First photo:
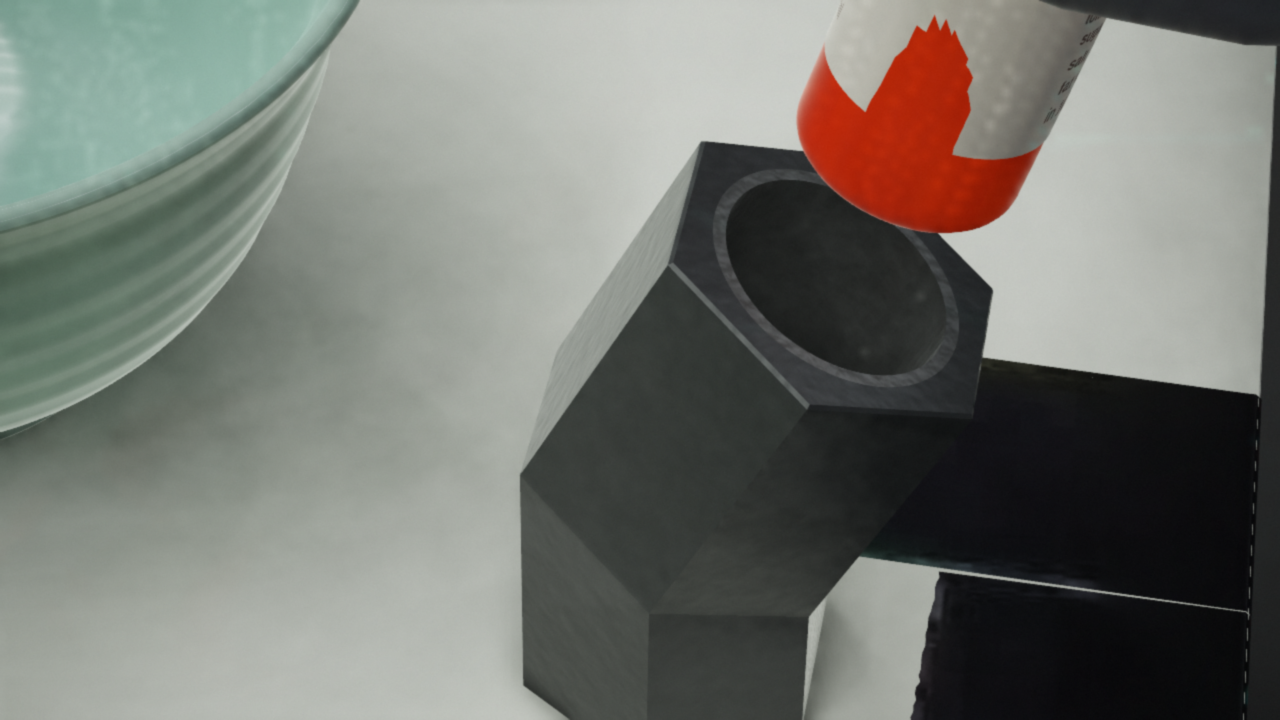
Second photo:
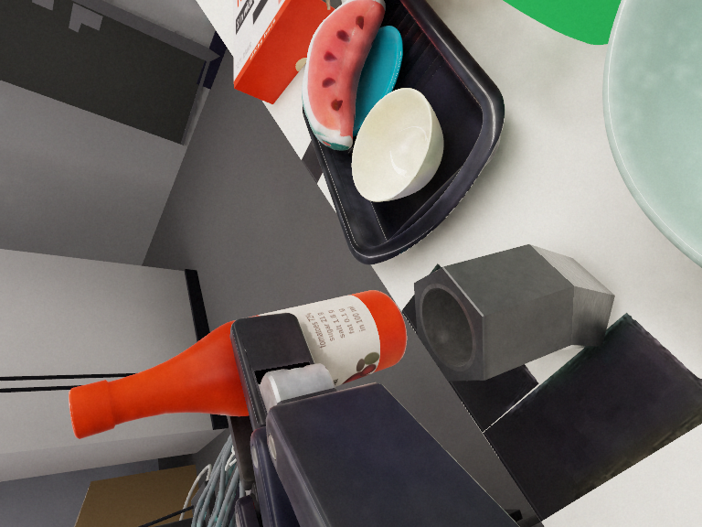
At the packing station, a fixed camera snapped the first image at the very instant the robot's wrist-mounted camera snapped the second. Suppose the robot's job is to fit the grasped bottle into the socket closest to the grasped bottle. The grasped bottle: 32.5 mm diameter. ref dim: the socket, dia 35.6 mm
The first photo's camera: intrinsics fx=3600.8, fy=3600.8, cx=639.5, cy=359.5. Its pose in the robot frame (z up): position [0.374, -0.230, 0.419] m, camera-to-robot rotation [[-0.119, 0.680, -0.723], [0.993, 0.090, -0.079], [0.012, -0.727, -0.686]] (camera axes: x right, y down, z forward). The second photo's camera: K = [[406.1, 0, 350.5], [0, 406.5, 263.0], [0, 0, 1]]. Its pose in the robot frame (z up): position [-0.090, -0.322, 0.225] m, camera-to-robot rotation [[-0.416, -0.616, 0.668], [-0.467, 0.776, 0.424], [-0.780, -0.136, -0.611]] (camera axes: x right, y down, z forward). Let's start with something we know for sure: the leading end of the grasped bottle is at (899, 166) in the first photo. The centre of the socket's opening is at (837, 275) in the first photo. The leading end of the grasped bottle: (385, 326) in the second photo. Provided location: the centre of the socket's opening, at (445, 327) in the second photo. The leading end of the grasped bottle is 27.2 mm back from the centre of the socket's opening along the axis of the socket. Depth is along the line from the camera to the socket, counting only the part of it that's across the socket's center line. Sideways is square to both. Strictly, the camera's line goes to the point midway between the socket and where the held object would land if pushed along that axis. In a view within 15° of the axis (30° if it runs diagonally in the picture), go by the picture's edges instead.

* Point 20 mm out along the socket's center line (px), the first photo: (906, 184)
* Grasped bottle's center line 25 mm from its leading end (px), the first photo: (966, 20)
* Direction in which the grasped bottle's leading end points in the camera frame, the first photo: [-0.30, 0.73, 0.61]
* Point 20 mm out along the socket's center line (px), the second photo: (406, 339)
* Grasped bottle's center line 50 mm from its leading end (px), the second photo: (273, 357)
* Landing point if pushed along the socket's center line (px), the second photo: (439, 309)
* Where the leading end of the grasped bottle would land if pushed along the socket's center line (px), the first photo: (804, 293)

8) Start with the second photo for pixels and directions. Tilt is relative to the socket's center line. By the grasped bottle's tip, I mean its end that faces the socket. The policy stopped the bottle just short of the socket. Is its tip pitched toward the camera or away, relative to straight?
Its tip is pitched away from the camera.

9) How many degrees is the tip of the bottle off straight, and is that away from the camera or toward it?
10°, away from the camera

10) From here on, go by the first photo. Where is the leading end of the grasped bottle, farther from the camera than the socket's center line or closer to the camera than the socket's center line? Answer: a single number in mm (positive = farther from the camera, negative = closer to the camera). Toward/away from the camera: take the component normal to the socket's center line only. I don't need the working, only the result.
-8

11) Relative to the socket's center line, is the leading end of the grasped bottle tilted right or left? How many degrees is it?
Right, 10°

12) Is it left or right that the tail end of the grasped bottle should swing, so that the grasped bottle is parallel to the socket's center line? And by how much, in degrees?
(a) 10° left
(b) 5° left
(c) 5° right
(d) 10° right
d
